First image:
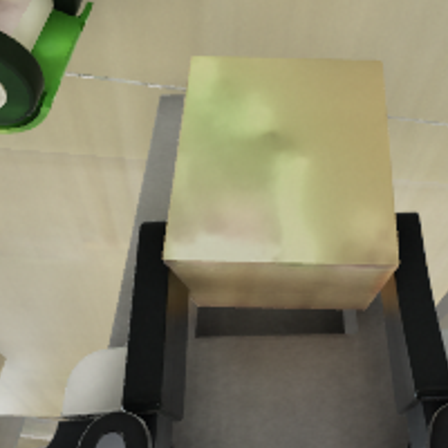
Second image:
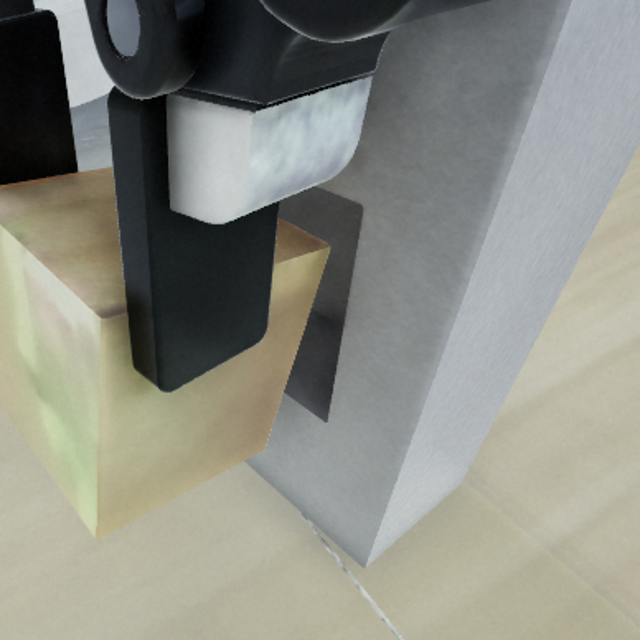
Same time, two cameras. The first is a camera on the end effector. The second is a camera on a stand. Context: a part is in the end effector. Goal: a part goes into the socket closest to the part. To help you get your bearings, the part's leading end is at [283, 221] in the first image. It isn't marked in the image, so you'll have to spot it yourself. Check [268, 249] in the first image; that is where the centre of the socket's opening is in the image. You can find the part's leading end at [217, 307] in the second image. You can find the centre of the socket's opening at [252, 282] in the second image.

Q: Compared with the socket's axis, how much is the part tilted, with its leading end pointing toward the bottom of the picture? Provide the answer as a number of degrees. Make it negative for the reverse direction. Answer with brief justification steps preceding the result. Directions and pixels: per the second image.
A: Leading end at [217, 307]
30 mm back along its center line: [105, 346]
If it were straight, that would be at [108, 372]
The difference has a component of 22.9 px toward the top of the picture
At about 4.88 px/mm, that's 22.9 / 4.88 = 4.7 mm
Its tail end leans asin(4.7 / 30) = 9° that way, so its leading end points toward the bottom of the picture
=> 9

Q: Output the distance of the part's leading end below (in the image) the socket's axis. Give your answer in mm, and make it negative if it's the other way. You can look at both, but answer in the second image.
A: 0.9

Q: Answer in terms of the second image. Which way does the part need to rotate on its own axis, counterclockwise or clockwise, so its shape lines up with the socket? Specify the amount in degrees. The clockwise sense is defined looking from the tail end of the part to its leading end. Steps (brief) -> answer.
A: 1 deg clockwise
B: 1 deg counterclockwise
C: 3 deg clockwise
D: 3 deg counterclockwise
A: Across its leading end, its midline runs from [201, 392] to [239, 194]
Matched to the socket, that would run from [204, 394] to [235, 192]
So it's rolled about 3° clockwise
=> D

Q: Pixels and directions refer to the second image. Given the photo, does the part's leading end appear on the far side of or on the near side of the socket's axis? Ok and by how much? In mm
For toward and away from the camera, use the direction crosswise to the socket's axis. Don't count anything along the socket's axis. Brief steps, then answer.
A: The second image: leading end at [217, 307], socket at [252, 282]
The first image: leading end at [283, 221], socket at [268, 249]
Let g be the gap along the axis, d the offset away from the second image's camera, and s the offset downward in the second image
s ≈ 0.9 mm
In the second image it looks 9.2 mm out along the axis: 0.83 g + 0.55 d = 9.2
In the first image it looks 5.0 mm across the axis (right is positive): 0.73 d - 0.68 s = 5.0
Solving: g = 6.0 mm, d = 7.7 mm
=> 7.7 mm to the far side

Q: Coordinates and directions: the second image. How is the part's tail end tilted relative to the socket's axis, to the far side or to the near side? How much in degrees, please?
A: 10 deg to the near side
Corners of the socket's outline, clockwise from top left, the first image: [195, 182], [340, 179], [358, 333], [177, 337]
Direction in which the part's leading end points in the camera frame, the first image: [-0.01, 0.46, 0.89]
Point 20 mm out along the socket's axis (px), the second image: [179, 324]
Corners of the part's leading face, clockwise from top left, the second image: [166, 155], [334, 244], [266, 450], [148, 344]
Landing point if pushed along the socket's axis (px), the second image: [237, 295]
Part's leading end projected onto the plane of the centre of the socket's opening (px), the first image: [283, 232]
